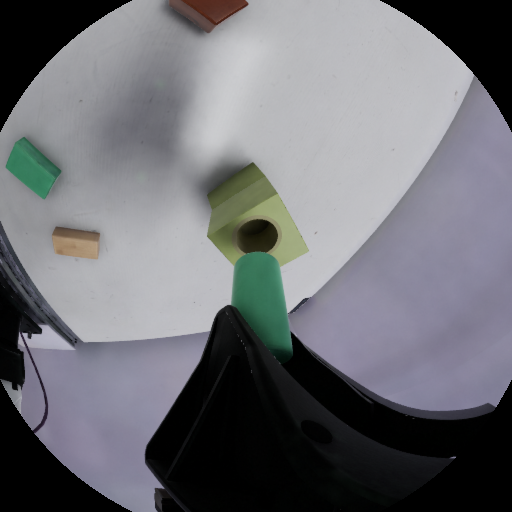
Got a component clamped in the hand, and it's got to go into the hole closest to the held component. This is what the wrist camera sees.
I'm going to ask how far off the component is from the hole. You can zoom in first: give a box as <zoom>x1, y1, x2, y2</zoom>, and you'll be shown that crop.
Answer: <zoom>160, 190, 360, 390</zoom>
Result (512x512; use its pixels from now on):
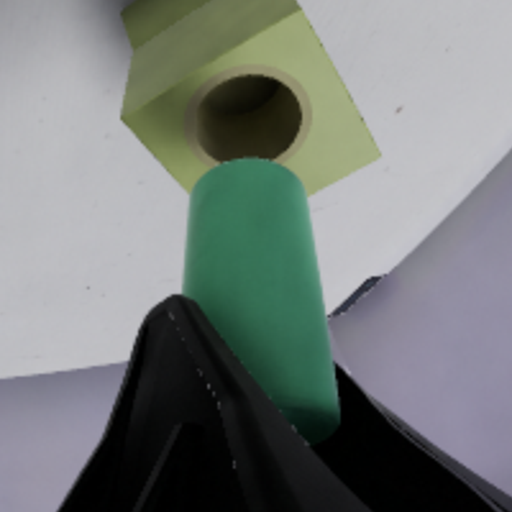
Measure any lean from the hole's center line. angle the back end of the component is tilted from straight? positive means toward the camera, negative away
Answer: -2°
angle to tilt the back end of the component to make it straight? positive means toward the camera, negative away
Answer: +2°
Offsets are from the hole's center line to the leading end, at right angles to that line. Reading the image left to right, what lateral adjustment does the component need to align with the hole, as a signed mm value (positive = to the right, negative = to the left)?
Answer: +4.6 mm
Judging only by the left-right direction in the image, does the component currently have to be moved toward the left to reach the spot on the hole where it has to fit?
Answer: No
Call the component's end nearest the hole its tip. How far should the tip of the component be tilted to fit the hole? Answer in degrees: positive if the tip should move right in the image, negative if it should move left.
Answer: -6°
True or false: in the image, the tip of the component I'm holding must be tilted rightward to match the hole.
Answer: False
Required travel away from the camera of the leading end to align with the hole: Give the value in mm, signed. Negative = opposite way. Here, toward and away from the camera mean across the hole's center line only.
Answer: -3.3
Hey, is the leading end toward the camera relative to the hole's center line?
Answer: No
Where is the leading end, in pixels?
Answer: (247, 200)
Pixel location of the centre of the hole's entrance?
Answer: (248, 123)
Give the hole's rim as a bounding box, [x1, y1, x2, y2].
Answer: [194, 74, 301, 166]
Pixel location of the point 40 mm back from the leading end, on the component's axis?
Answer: (253, 335)
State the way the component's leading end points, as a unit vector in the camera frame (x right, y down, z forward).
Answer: [-0.02, -0.64, 0.77]
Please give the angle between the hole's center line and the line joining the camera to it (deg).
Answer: 32°
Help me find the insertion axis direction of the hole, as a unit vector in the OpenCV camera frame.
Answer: [-0.12, -0.59, 0.80]
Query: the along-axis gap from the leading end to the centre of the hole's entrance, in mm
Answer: 31.4 mm
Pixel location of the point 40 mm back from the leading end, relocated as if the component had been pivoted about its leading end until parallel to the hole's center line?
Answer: (271, 327)
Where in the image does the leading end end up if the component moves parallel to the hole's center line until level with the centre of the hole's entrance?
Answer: (235, 135)
